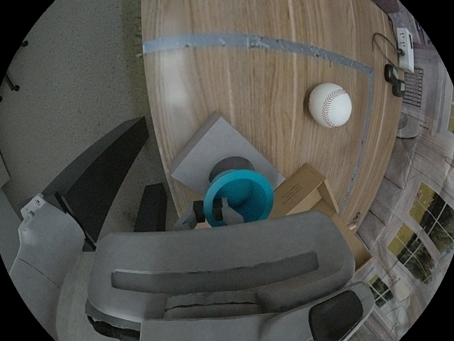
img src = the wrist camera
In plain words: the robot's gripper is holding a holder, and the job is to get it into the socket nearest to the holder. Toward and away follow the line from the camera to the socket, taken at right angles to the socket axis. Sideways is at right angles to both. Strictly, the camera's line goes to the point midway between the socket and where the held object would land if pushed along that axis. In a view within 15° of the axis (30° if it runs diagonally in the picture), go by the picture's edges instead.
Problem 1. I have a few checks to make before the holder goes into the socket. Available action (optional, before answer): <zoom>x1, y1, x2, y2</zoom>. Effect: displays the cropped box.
<zoom>180, 150, 280, 250</zoom>
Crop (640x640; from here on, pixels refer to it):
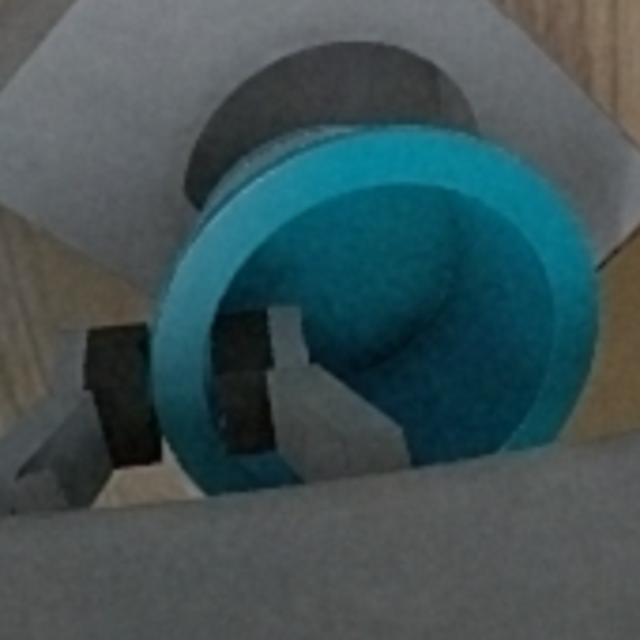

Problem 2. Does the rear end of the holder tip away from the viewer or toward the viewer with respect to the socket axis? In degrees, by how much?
12.8 degrees toward

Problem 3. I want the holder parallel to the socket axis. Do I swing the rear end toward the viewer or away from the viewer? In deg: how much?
12.8 degrees away

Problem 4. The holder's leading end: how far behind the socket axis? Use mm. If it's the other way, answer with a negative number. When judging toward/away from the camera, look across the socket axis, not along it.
+1.4
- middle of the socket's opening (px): [337, 184]
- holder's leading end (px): [328, 259]
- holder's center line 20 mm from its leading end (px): [353, 301]
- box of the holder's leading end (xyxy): [189, 125, 459, 382]
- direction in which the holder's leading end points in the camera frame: [-0.20, -0.26, 0.94]
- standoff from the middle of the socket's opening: 19.5 mm
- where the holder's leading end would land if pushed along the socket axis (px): [304, 206]
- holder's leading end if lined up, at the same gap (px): [363, 235]
